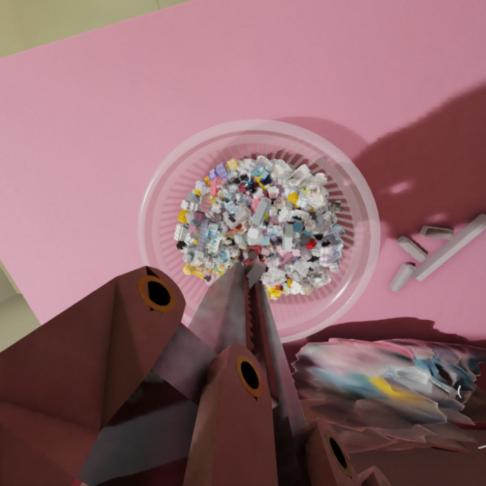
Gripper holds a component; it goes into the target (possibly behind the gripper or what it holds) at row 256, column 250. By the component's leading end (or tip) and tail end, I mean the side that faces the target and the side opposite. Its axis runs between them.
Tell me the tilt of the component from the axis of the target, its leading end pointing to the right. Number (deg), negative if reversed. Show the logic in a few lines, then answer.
Leading end at [247, 275]
10 mm back along its center line: [246, 285]
If it were straight, that would be at [245, 286]
The difference has a component of 0.9 px to the right
At about 2.29 px/mm, that's 0.9 / 2.29 = 0.4 mm
Its tail end leans asin(0.4 / 10) = 2° that way, so its leading end points to the left
So: -2
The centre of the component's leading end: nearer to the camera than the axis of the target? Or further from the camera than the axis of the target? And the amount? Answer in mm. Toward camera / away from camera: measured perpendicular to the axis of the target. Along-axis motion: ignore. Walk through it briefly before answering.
Leading end at [247, 275], target at [250, 256]
Gap along the axis ≈ 37.4 mm
Pushed straight in, it lands at [252, 245]
Its miss has a component of 11.1 px nearer to the camera
Scale that way ≈ 1.38 px/mm
Offset = 11.1 / 1.38 = 8.0 mm
So: 8.0 mm nearer
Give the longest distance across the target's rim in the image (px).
230
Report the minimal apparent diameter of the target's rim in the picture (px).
210
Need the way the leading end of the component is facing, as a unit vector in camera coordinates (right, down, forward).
[0.07, -0.31, 0.95]
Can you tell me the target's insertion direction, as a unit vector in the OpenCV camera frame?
[0.12, -0.37, 0.92]
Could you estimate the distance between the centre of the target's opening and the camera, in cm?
13.6 cm
